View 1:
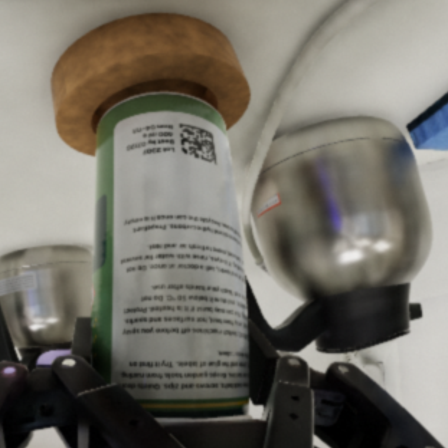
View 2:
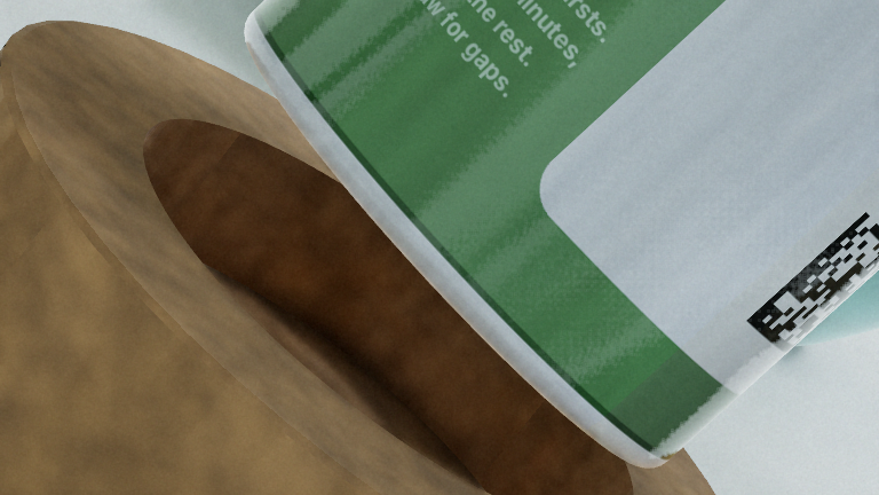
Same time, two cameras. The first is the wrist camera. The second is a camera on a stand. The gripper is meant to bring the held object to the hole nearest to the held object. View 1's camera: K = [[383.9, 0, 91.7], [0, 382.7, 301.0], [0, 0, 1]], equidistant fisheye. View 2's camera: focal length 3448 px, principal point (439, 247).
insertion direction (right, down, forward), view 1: [-0.14, -0.99, 0.09]
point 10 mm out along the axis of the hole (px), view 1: (159, 133)
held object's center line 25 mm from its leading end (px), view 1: (164, 173)
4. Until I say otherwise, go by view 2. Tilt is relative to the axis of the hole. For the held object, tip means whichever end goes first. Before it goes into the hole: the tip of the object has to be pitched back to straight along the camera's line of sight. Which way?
Away from the lens
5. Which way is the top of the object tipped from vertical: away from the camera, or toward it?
away
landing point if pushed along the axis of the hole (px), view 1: (157, 117)
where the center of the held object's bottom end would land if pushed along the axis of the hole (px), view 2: (389, 318)
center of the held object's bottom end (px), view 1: (161, 132)
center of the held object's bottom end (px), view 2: (442, 252)
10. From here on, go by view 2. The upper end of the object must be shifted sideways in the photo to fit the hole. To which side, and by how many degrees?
Left, 8°
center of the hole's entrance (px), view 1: (155, 117)
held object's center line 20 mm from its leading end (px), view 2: (580, 124)
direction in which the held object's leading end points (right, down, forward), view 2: [-0.73, 0.67, 0.10]
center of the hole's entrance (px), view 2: (393, 317)
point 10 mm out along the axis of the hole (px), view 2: (449, 247)
